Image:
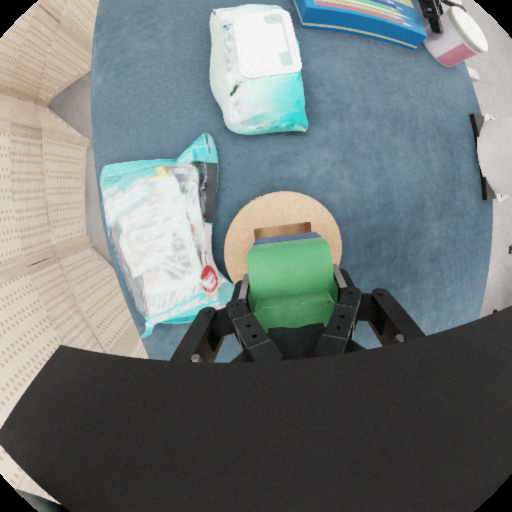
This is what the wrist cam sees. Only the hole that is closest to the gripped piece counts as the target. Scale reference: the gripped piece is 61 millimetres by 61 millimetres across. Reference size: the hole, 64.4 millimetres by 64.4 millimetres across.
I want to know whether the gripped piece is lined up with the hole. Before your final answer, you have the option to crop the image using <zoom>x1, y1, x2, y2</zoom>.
<zoom>240, 200, 370, 330</zoom>
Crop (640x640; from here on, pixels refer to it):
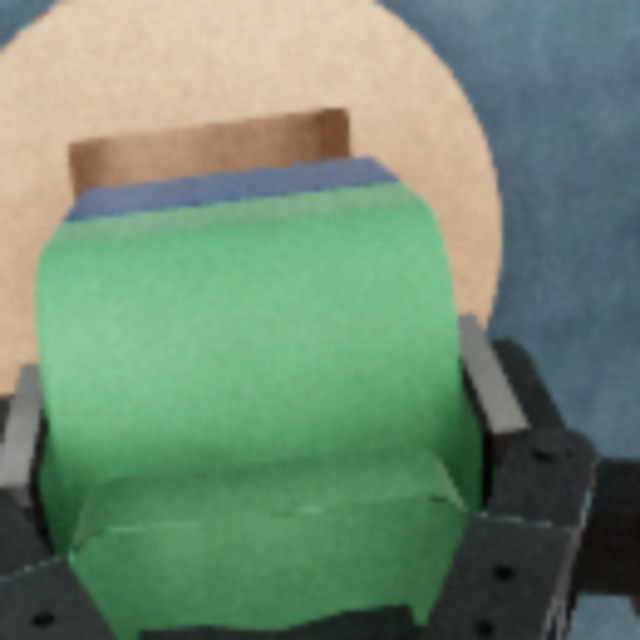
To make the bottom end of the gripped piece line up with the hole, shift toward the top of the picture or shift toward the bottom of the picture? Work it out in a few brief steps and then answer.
Leading end at (244,314), hole at (224,262)
Gap along the axis ≈ 23.9 mm
Pushed straight in, it lands at (224,285)
Its miss has a component of 23.2 px toward the bottom of the picture
Scale that way ≈ 4.23 px/mm
Offset = 23.2 / 4.23 = 5.5 mm
Answer: Up
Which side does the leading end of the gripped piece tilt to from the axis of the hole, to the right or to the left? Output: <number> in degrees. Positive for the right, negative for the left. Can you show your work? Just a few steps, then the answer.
Leading end at (244,314)
50 mm back along its center line: (253,390)
If it were straight, that would be at (301,396)
The difference has a component of 47.3 px to the left
At about 5.77 px/mm, that's 47.3 / 5.77 = 8.2 mm
Its back end leans asin(8.2 / 50) = 9° that way, so its leading end points to the right
Answer: 9
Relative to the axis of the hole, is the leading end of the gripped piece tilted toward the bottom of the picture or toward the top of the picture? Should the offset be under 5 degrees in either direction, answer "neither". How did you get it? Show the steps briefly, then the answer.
Leading end at (244,314)
50 mm back along its center line: (253,390)
If it were straight, that would be at (301,396)
The difference has a component of 6.5 px toward the top of the picture
At about 5.59 px/mm, that's 6.5 / 5.59 = 1.2 mm
Its back end leans asin(1.2 / 50) = 1° that way, so its leading end points toward the bottom of the picture
Answer: neither
